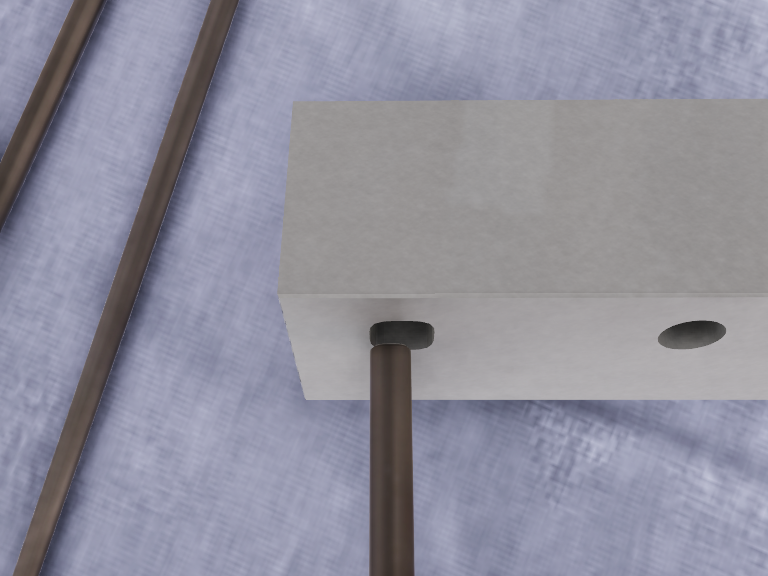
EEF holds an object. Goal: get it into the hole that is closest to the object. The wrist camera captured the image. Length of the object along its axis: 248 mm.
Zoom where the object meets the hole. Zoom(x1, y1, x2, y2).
zoom(240, 250, 510, 520)
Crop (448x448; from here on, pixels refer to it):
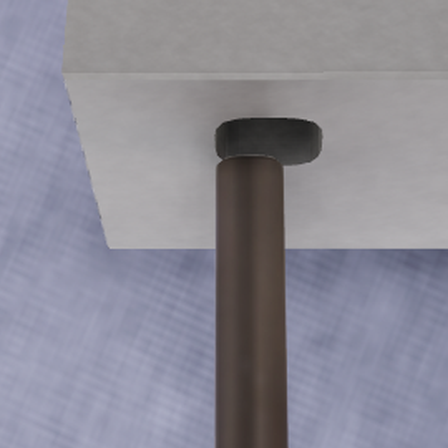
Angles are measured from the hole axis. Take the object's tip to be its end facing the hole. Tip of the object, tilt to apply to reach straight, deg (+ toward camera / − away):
-4°
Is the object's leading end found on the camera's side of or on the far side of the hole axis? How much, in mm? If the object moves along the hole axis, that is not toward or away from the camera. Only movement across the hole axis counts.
far side, 1.9 mm
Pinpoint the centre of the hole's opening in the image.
x=268, y=142
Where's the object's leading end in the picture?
x=249, y=164
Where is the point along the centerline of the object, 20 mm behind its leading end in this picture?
x=250, y=381
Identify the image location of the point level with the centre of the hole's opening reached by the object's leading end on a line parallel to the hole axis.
x=249, y=151
